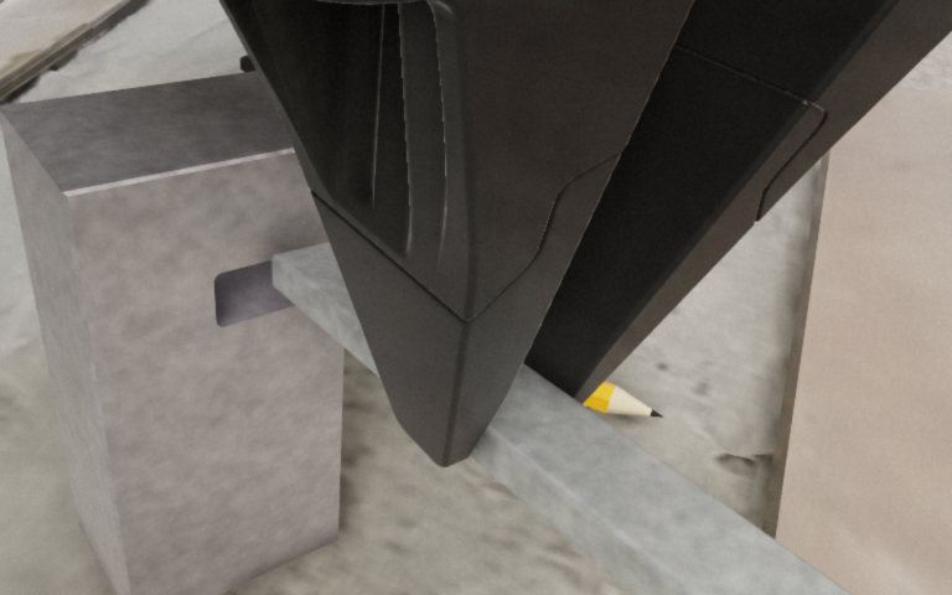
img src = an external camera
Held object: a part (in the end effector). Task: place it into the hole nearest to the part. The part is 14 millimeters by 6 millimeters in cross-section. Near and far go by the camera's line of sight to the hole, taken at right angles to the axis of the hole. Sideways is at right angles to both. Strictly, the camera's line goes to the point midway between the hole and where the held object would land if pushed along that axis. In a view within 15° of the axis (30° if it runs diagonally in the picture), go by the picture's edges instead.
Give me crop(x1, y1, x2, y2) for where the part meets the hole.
crop(170, 50, 480, 360)
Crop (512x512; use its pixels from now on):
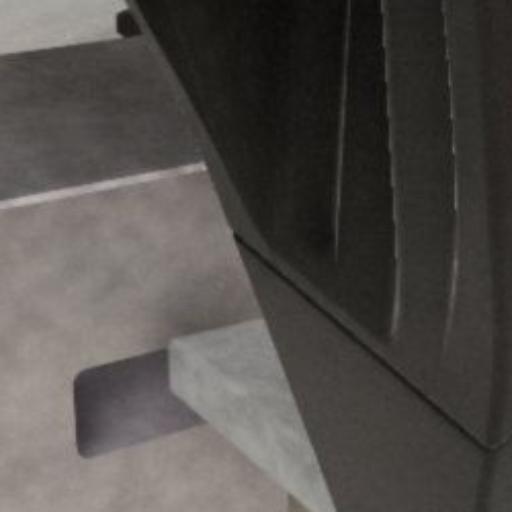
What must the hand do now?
Tilt the part's tail end 4° left and 5° farther from the camera, pivoting on its leading end. Turn it 2° counterclockwise, as seen from its tail end. Move the part 7.9 mm left and 2.1 mm farther from the camera. Then slide it straight in.
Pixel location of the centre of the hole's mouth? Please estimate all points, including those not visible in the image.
(161,393)
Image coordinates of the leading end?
(230,349)
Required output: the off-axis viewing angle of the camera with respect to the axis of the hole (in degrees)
41
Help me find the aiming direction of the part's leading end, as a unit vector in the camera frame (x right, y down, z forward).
[-0.61, -0.40, 0.68]
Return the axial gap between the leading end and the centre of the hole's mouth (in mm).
4.6
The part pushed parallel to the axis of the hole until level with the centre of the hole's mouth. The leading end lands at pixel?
(208,328)
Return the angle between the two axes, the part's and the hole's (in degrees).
6
